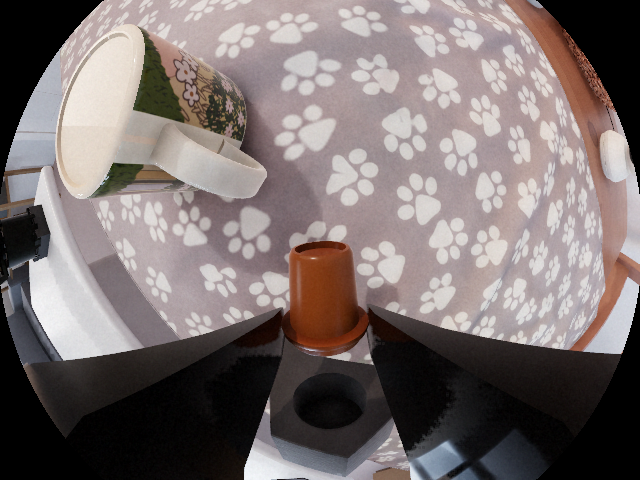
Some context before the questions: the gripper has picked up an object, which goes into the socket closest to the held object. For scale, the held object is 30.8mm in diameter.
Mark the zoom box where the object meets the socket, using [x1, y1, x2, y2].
[120, 160, 440, 480]
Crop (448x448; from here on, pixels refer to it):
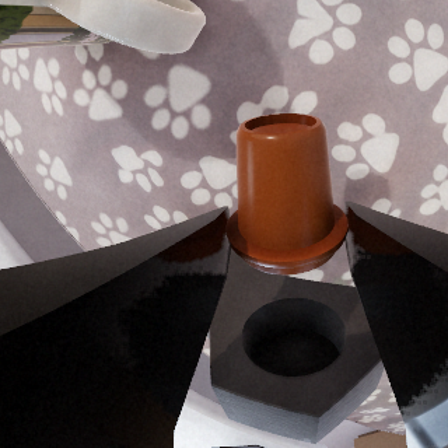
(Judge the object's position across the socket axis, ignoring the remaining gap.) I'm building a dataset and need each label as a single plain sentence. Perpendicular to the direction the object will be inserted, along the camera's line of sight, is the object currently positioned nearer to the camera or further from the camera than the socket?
It is positioned further from the camera.
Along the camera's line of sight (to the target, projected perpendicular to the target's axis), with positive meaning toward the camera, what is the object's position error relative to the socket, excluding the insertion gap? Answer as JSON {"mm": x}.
{"mm": -5.1}
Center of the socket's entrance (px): (293, 333)
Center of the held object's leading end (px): (287, 242)
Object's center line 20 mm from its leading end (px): (283, 173)
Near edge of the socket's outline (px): (295, 376)
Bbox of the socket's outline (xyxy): [241, 297, 346, 376]
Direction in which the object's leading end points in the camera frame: [0.06, 0.97, 0.22]
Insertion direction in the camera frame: [0.05, 0.97, 0.24]
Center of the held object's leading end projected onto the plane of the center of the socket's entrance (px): (291, 321)
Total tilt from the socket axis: 1°
